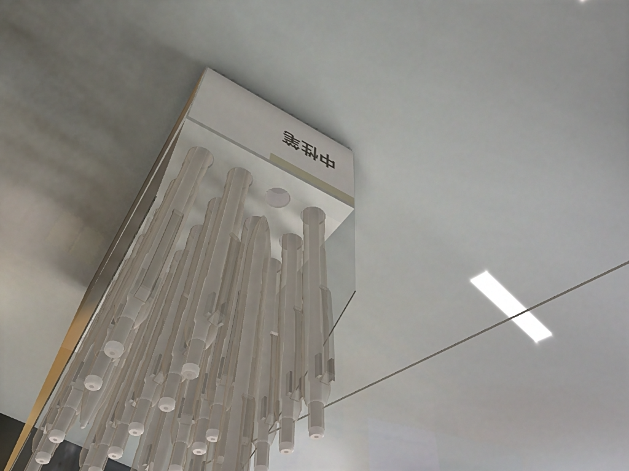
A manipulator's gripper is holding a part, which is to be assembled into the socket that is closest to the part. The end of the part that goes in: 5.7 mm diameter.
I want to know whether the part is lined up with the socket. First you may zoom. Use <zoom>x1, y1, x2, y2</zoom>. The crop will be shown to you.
<zoom>210, 170, 330, 290</zoom>
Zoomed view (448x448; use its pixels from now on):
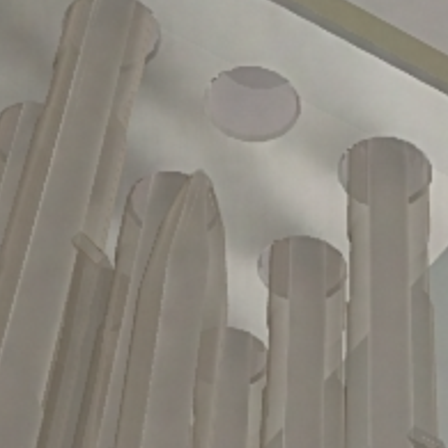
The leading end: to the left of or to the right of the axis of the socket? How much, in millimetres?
Left, 4.4 mm
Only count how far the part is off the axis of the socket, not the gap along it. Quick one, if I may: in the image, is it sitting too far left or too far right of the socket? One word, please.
left
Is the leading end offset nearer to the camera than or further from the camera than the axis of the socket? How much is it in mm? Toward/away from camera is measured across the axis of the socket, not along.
Further, 3.4 mm
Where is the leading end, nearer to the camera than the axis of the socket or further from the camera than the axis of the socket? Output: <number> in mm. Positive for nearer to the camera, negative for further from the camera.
-3.4
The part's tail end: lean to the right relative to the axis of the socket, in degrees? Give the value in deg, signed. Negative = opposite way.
+1
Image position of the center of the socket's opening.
(251, 104)
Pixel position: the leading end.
(200, 170)
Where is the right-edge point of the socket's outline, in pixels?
(296, 111)
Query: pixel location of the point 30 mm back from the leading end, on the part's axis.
(173, 370)
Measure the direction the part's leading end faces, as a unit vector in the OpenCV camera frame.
[0.01, -0.67, 0.75]
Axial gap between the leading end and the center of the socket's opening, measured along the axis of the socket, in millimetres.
8.3 mm
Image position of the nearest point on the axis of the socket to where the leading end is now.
(244, 152)
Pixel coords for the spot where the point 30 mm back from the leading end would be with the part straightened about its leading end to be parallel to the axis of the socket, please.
(165, 371)
